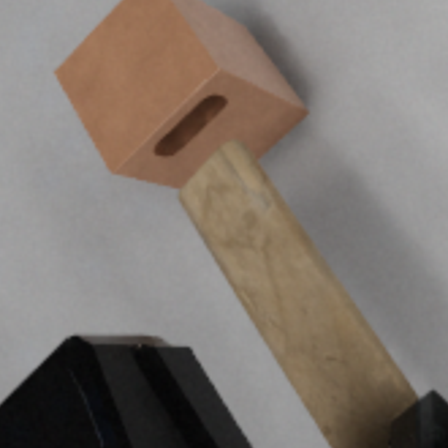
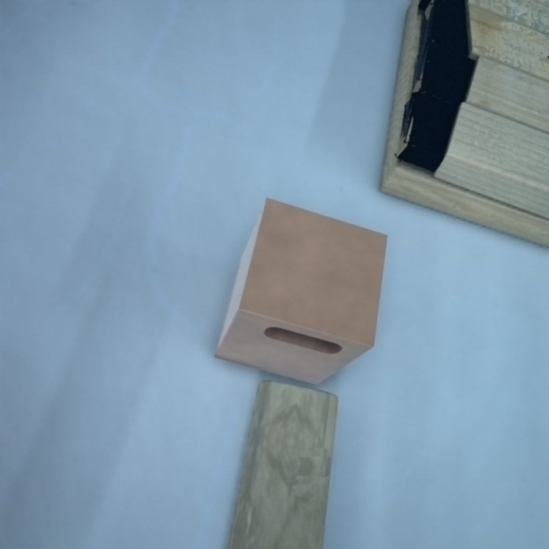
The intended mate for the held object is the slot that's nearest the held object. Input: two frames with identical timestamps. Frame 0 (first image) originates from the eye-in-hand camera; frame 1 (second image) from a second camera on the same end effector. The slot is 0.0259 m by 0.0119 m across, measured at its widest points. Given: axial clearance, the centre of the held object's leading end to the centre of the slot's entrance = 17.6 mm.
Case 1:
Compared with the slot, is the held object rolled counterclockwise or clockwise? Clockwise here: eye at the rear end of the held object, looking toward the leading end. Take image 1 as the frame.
counterclockwise

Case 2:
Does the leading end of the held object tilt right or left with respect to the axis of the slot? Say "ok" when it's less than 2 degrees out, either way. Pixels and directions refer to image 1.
ok

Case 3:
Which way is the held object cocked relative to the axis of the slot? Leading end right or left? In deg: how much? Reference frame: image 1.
1 degree right

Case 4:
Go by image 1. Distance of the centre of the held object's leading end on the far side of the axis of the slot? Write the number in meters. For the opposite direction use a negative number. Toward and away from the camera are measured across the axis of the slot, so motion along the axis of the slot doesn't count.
-0.005

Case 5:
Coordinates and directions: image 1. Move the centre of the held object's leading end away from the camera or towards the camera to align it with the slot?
away

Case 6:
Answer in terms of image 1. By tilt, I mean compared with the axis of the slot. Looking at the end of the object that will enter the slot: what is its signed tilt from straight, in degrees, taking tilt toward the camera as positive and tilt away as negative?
-5°

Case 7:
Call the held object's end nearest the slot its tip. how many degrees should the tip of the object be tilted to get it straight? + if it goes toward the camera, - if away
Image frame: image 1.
+5°
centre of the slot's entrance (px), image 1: (190, 126)
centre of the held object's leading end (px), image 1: (210, 169)
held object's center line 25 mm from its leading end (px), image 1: (255, 240)
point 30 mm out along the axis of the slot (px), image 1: (243, 207)
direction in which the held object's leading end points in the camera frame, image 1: [-0.51, -0.73, 0.45]
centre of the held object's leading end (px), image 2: (298, 390)
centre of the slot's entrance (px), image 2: (302, 340)
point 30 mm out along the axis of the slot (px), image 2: (285, 433)
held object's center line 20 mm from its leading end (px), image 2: (288, 457)
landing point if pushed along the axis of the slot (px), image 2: (308, 335)
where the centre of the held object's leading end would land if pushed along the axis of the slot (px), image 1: (179, 122)
